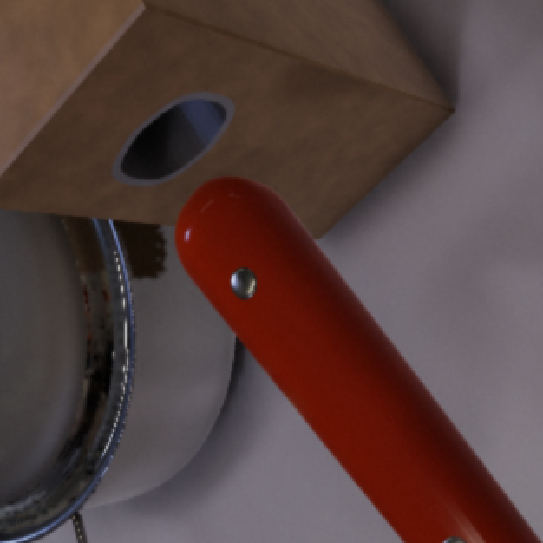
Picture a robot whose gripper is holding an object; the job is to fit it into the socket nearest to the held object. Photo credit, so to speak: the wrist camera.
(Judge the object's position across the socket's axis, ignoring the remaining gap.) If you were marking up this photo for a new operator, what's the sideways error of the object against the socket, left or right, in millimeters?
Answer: Left, 0.8 mm

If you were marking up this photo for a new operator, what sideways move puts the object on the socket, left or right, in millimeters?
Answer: Right, 0.8 mm

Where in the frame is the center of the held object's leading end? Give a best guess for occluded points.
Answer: x=201, y=193

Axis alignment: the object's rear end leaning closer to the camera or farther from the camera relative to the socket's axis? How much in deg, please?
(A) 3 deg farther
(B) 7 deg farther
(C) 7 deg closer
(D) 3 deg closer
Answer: D

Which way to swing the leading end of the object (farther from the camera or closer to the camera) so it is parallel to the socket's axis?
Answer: closer

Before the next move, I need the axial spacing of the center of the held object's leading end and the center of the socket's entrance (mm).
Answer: 14.3 mm

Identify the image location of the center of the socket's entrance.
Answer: x=174, y=140

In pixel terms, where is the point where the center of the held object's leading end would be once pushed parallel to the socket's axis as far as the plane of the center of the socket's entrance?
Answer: x=153, y=118

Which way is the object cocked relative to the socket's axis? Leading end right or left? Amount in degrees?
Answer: left, 5 deg

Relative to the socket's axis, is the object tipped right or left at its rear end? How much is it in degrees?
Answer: right, 5 deg

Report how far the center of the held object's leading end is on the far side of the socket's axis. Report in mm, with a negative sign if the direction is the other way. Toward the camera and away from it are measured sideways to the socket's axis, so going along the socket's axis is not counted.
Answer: -8.2

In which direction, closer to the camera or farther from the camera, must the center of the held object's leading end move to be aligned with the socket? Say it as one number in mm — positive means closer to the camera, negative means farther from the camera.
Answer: -8.2
